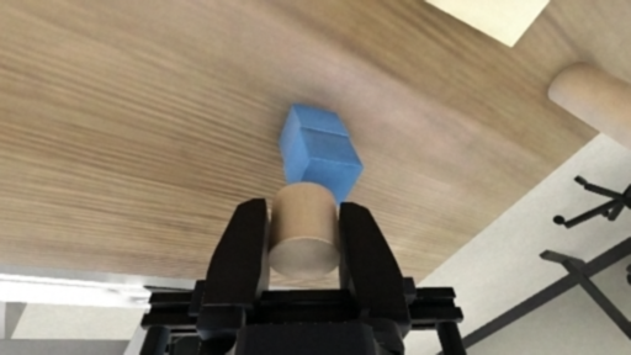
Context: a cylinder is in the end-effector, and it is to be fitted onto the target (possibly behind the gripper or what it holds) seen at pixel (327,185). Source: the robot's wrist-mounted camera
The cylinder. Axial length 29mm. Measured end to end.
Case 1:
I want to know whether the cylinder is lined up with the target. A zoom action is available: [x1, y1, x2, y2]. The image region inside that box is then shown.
[140, 110, 380, 350]
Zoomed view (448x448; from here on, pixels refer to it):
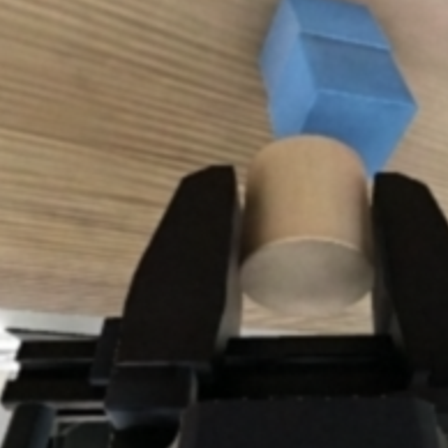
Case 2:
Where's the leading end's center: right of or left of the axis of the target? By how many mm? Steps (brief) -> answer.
Leading end at [306, 175], target at [349, 141]
Gap along the axis ≈ 11.7 mm
Pushed straight on, it lands at [297, 142]
Its miss has a component of 49.9 px left
Scale that way ≈ 3.84 px/mm
Offset = 49.9 / 3.84 = 13.0 mm
Answer: 13.0 mm left
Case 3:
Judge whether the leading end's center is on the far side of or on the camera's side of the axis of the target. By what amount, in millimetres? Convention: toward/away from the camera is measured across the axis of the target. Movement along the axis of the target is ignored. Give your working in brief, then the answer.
Leading end at [306, 175], target at [349, 141]
Gap along the axis ≈ 11.7 mm
Pushed straight on, it lands at [297, 142]
Its miss has a component of 15.0 px towards the camera
Scale that way ≈ 2.66 px/mm
Offset = 15.0 / 2.66 = 5.6 mm
Answer: 5.6 mm to the camera's side
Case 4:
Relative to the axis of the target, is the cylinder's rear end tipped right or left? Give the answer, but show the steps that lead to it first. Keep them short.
Leading end at [306, 175]
20 mm back along its center line: [307, 243]
If it were straight, that would be at [325, 241]
The difference has a component of 17.9 px left
At about 4.6 px/mm, that's 17.9 / 4.6 = 3.9 mm
Its rear end leans asin(3.9 / 20) = 11° that way, so its leading end points right
Answer: Left
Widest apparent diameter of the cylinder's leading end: 119 px
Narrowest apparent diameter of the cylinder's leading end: 79 px
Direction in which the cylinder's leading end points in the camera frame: [-0.03, -0.68, 0.73]
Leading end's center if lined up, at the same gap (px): [361, 173]
